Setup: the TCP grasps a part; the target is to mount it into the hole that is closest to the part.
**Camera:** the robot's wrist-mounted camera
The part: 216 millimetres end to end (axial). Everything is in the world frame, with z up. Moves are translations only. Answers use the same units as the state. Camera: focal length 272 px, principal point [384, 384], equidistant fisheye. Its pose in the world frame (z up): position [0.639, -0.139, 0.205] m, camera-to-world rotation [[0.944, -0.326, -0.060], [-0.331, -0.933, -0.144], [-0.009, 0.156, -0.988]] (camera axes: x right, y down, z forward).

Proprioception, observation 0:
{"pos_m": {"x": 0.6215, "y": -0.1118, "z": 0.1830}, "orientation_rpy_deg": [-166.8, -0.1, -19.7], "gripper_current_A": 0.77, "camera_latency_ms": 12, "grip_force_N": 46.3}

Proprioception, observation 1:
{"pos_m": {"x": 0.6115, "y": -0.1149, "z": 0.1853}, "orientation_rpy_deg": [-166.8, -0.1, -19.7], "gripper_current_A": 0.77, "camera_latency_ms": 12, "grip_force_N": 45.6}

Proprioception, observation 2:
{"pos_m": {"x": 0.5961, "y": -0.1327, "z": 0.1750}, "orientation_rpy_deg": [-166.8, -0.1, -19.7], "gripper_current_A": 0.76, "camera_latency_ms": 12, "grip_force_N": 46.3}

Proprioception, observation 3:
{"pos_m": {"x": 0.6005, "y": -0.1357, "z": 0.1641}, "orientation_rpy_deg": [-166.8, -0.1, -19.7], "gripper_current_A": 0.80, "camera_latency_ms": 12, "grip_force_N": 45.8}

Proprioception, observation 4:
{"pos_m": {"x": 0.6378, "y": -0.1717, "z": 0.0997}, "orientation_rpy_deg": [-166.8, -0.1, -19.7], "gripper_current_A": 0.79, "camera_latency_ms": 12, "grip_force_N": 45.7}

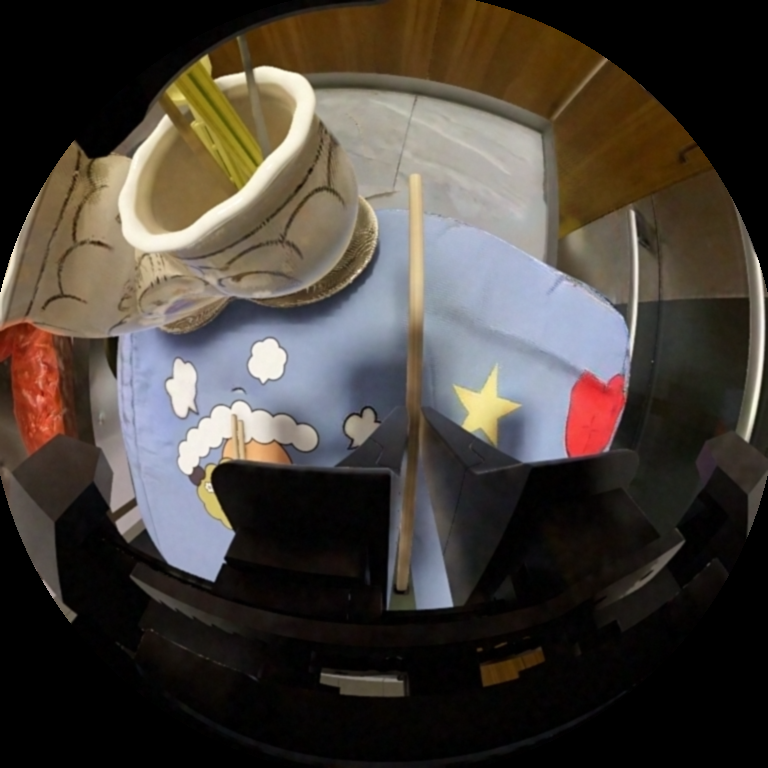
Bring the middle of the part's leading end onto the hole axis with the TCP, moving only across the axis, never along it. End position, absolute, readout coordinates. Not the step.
{"x": 0.6376, "y": -0.1716, "z": 0.1004}
